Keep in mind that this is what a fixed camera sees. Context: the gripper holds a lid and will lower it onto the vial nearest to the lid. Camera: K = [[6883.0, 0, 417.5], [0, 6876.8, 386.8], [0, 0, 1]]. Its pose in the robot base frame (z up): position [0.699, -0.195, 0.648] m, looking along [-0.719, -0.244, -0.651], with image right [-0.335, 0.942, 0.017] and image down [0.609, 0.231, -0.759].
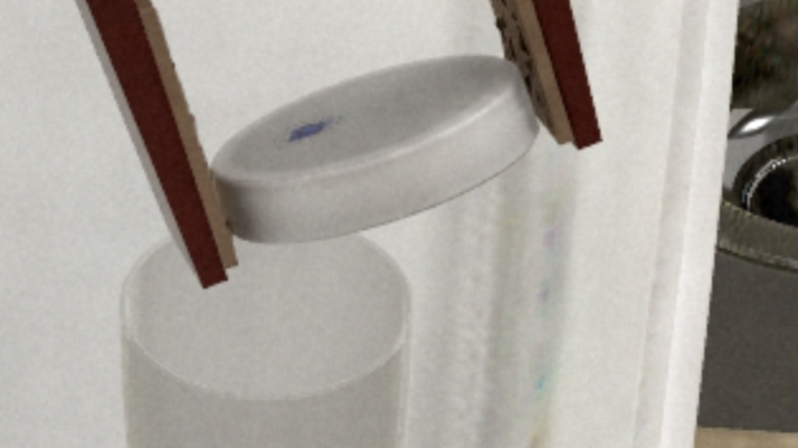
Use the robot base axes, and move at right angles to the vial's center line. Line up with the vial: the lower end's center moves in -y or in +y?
-y
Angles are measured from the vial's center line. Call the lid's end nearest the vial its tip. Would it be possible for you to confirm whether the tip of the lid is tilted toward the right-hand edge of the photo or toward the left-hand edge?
It is tilted toward the right-hand edge.
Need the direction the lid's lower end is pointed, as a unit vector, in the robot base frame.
[0.23, 0.42, -0.88]
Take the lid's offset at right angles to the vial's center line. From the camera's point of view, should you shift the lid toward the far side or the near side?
The near side
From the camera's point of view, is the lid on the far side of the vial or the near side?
The far side
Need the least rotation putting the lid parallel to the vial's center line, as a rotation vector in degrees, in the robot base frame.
[-25, 14, 0]
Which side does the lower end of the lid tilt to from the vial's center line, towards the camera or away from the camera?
towards
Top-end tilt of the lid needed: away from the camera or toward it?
The top end needs tilting 22° toward the camera.
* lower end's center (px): (383, 178)
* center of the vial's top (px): (266, 302)
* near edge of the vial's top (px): (264, 399)
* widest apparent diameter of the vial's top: 298 px
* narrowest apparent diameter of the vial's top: 188 px
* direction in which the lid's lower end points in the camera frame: [0.30, 0.90, 0.30]
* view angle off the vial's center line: 50°
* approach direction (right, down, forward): [-0.02, 0.76, 0.65]
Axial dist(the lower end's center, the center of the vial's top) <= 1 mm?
no
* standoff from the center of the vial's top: 17.4 mm
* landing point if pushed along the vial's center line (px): (381, 278)
